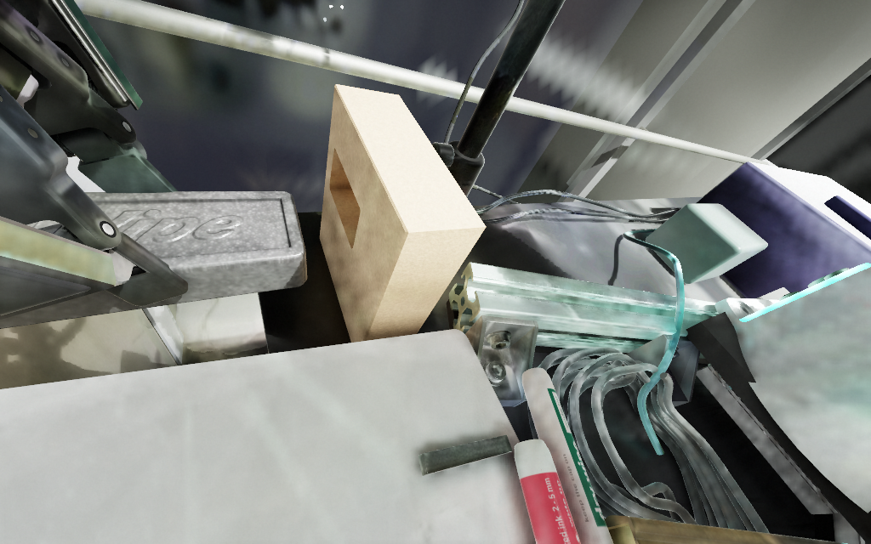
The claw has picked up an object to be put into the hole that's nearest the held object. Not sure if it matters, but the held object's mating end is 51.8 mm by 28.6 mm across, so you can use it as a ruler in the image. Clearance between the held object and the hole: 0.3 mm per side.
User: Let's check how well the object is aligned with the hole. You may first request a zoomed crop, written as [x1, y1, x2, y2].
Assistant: [120, 110, 460, 450]
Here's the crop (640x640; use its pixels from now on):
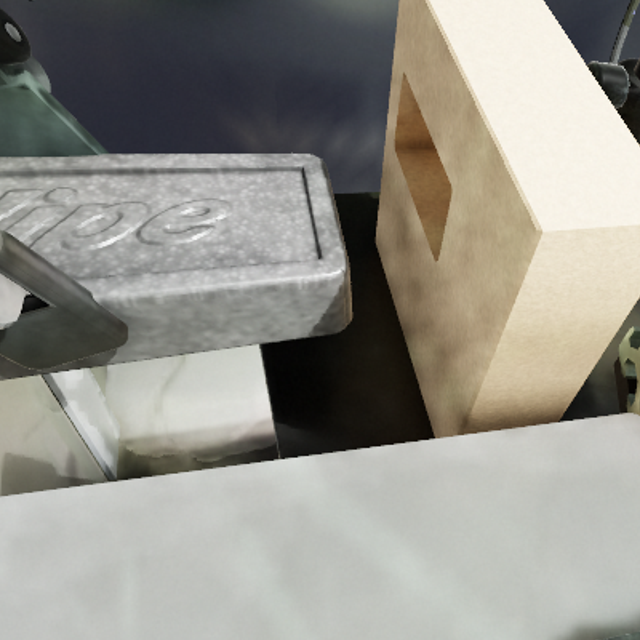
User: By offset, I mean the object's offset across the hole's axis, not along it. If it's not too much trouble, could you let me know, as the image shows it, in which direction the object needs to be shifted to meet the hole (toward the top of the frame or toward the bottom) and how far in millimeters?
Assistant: Toward the top of the frame, 21.2 mm
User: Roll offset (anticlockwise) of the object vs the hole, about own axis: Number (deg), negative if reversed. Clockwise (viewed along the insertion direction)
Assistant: 0
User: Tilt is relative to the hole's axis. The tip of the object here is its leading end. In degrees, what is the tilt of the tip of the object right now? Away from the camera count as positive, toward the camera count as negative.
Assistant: -2°
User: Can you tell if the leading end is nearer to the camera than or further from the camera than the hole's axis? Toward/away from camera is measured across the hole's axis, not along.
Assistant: Further
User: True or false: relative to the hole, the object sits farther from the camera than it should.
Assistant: True
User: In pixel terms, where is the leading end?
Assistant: (341, 241)
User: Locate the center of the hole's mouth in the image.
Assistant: (419, 165)
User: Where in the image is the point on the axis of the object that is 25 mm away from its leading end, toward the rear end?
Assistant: (248, 247)
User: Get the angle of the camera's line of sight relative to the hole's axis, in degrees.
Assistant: 75
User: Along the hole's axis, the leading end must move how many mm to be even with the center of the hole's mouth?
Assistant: 20.7 mm
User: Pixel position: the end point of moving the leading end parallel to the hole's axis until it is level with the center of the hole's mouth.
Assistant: (409, 236)
